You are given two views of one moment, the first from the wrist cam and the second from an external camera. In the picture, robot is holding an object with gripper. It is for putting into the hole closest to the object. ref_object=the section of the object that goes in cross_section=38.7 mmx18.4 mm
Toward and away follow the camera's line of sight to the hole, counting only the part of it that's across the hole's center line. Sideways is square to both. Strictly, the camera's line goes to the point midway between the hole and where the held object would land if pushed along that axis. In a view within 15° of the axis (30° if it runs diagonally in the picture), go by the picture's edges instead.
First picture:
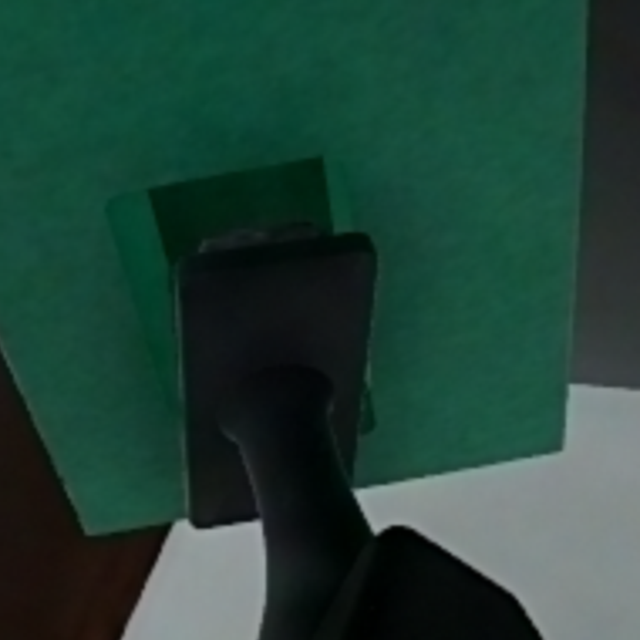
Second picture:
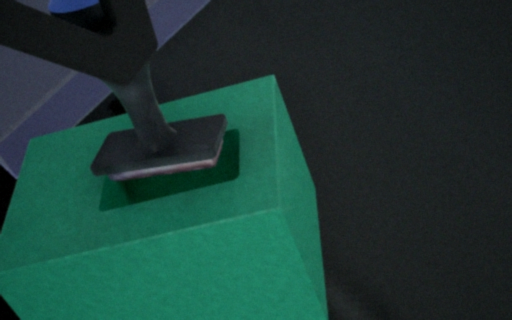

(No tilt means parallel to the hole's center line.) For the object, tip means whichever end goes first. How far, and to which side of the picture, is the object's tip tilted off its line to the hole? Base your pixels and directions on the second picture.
2° to the left

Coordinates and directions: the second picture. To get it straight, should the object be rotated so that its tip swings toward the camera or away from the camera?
Away from the camera

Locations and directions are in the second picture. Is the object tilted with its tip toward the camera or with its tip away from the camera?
It's tilted 6° with its tip toward the camera.

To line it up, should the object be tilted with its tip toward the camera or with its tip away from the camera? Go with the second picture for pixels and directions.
Tilt it 6° with its tip away from the camera.

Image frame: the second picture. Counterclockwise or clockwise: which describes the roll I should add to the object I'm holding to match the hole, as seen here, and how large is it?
Counterclockwise, 9°.

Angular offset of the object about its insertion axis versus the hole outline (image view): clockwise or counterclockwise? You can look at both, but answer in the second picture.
clockwise
